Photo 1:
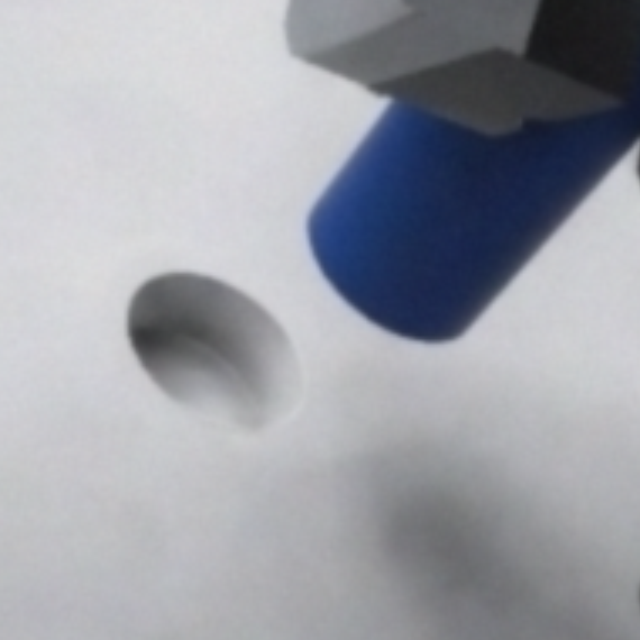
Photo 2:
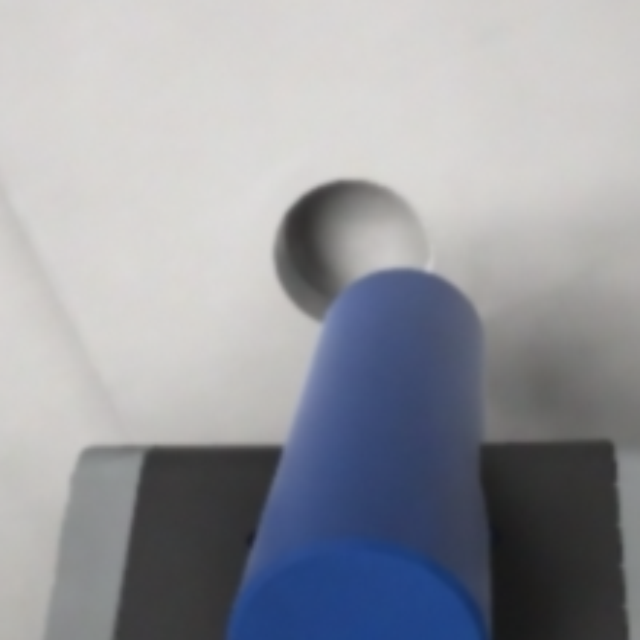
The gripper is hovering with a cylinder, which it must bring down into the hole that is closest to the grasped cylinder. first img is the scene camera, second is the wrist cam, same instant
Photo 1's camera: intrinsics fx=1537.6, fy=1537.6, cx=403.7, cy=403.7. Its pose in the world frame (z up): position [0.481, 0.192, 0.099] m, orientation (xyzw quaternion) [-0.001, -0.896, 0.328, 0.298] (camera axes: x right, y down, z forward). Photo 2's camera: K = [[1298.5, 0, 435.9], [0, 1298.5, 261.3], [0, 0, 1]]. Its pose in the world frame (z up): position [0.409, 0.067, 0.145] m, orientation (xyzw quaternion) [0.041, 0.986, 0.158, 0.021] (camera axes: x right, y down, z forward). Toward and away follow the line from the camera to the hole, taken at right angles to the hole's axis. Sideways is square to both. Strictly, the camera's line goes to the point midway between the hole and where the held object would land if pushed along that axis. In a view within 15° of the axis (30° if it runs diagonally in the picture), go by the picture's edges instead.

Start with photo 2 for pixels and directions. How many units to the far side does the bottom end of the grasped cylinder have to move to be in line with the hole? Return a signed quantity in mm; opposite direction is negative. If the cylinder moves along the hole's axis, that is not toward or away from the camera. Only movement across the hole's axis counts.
-2
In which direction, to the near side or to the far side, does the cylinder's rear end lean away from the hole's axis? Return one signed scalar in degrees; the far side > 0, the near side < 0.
0
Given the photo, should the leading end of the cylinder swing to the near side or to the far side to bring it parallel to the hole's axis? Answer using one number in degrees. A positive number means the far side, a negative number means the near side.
0
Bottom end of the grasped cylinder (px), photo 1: [390, 268]
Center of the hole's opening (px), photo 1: [219, 348]
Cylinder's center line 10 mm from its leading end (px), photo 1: [460, 182]
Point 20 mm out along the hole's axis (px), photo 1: [339, 189]
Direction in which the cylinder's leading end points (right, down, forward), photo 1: [-0.53, 0.59, 0.61]
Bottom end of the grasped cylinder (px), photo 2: [403, 344]
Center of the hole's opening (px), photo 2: [353, 256]
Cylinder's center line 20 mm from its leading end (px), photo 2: [389, 439]
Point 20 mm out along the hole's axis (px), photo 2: [334, 324]
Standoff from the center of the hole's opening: 17 mm
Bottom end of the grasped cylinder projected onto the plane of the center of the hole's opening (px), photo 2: [411, 285]
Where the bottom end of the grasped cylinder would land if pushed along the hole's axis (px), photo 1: [285, 395]
